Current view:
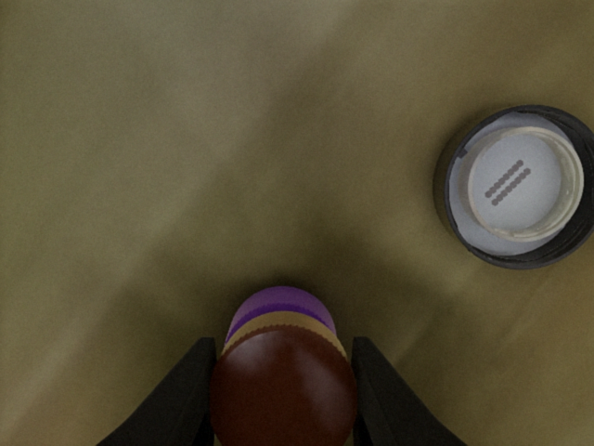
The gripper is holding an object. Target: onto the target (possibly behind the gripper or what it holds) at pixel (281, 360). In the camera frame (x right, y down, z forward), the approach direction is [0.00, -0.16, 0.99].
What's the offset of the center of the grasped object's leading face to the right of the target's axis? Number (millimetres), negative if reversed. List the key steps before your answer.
Leading end at (283, 376), target at (281, 360)
Gap along the axis ≈ 23.1 mm
Pushed straight on, it lands at (286, 337)
Its miss has a component of 3.7 px to the right
Scale that way ≈ 3.75 px/mm
Offset = 3.7 / 3.75 = 1.0 mm
Answer: 1.0
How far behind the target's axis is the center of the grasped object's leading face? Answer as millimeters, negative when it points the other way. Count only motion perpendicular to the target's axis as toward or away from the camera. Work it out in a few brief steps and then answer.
Leading end at (283, 376), target at (281, 360)
Gap along the axis ≈ 23.1 mm
Pushed straight on, it lands at (286, 337)
Its miss has a component of 22.9 px toward the viewer
Scale that way ≈ 3.56 px/mm
Offset = 22.9 / 3.56 = 6.4 mm
Answer: -6.4
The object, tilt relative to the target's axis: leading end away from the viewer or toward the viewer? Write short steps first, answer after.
Leading end at (283, 376)
10 mm back along its center line: (283, 390)
If it were straight, that would be at (282, 399)
The difference has a component of 8.0 px toward the viewer
At about 4.58 px/mm, that's 8.0 / 4.58 = 1.7 mm
Its rear end leans asin(1.7 / 10) = 10° that way, so its leading end points away from the viewer
Answer: Away
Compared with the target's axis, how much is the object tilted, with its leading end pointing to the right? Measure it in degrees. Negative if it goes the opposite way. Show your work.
Leading end at (283, 376)
10 mm back along its center line: (283, 390)
If it were straight, that would be at (282, 399)
The difference has a component of 0.1 px to the right
At about 4.9 px/mm, that's 0.1 / 4.9 = 0.0 mm
Its rear end leans asin(0.0 / 10) = 0° that way
Answer: 0
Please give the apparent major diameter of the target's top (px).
117 px
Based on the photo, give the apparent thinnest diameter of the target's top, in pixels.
109 px
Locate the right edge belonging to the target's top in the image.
(339, 364)
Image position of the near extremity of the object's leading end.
(288, 310)
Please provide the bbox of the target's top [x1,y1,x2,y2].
[223, 304, 338, 414]
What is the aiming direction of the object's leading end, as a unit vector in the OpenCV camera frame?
[-0.01, 0.01, 1.00]
